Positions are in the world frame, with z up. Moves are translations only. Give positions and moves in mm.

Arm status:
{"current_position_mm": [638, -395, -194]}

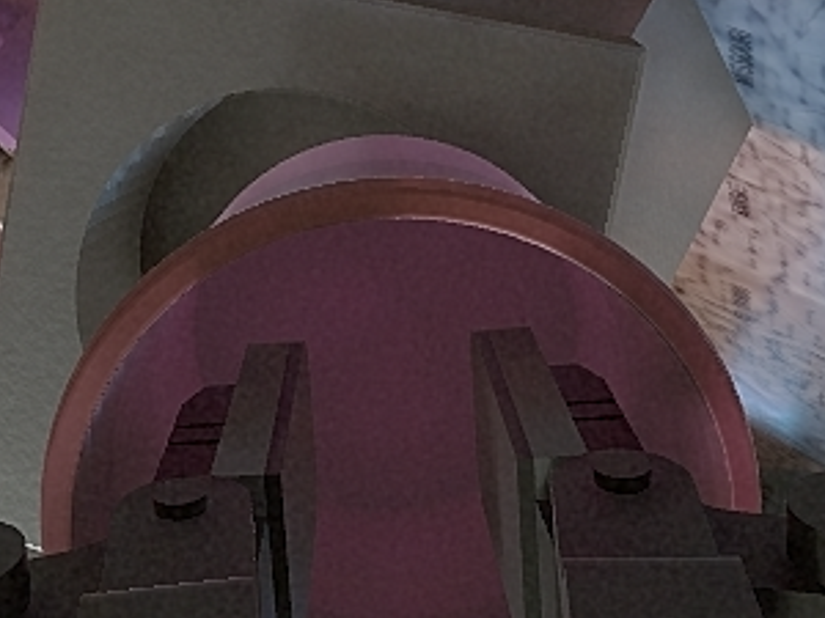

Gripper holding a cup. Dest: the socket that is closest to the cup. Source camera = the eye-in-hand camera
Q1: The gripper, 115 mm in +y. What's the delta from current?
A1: [0, 115, 0]
